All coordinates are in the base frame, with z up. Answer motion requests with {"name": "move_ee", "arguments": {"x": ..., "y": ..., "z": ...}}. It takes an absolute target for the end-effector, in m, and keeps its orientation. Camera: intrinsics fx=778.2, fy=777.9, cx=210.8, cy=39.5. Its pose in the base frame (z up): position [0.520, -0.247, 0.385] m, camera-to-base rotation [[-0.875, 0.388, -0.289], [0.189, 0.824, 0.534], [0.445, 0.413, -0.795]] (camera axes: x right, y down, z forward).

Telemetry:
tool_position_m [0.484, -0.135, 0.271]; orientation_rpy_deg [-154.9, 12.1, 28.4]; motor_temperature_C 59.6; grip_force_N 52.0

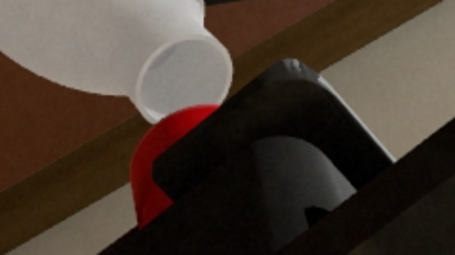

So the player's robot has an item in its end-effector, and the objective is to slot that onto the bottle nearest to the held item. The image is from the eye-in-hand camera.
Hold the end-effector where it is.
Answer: {"name": "move_ee", "arguments": {"x": 0.484, "y": -0.135, "z": 0.271}}
